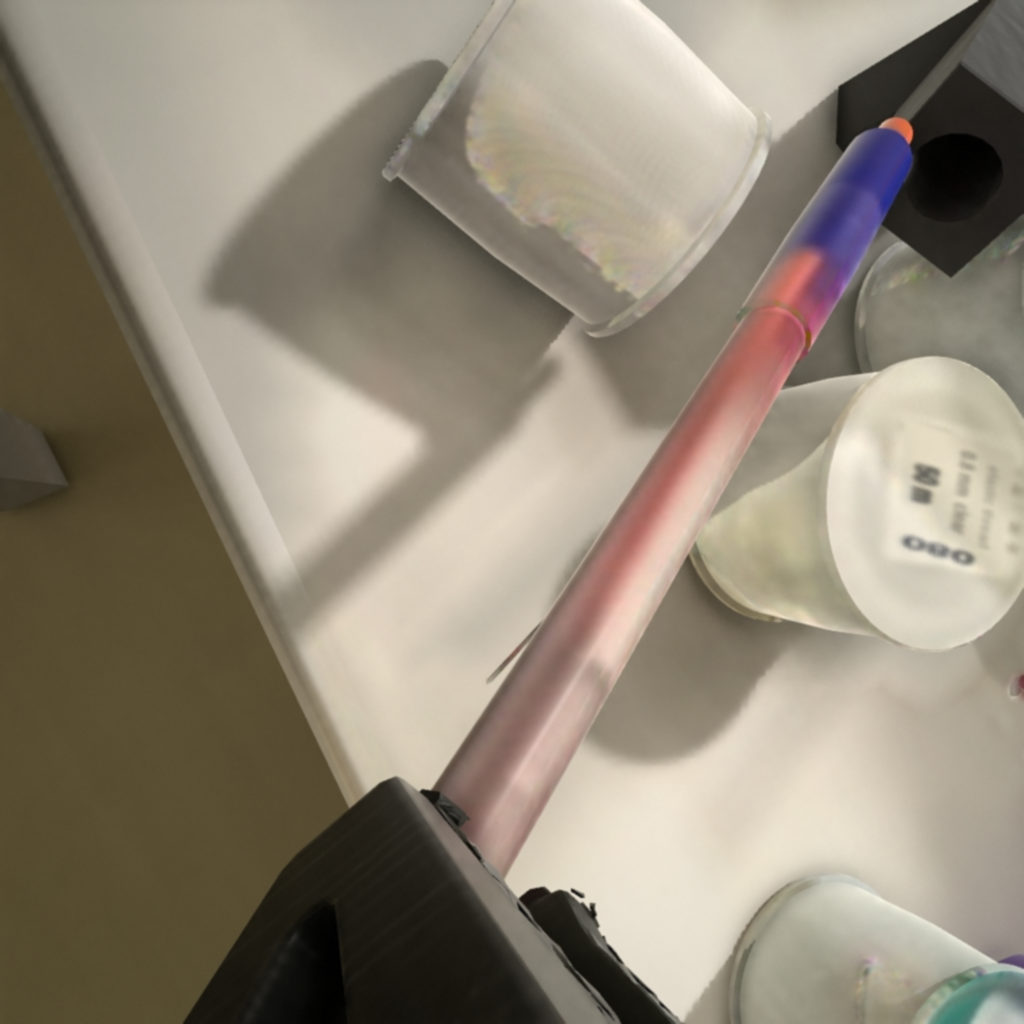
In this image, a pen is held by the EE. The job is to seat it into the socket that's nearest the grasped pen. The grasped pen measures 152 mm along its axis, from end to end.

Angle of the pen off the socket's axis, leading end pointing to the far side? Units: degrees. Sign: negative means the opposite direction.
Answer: 1
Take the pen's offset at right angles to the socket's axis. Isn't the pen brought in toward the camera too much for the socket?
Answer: Yes
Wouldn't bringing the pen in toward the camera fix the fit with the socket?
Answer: No
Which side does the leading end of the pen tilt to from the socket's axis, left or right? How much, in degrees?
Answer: 0°
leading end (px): (896, 131)
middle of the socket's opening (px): (951, 179)
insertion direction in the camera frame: [0.50, -0.65, 0.57]
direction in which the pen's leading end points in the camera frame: [0.49, -0.65, 0.58]
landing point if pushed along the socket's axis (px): (910, 109)
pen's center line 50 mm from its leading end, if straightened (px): (802, 284)
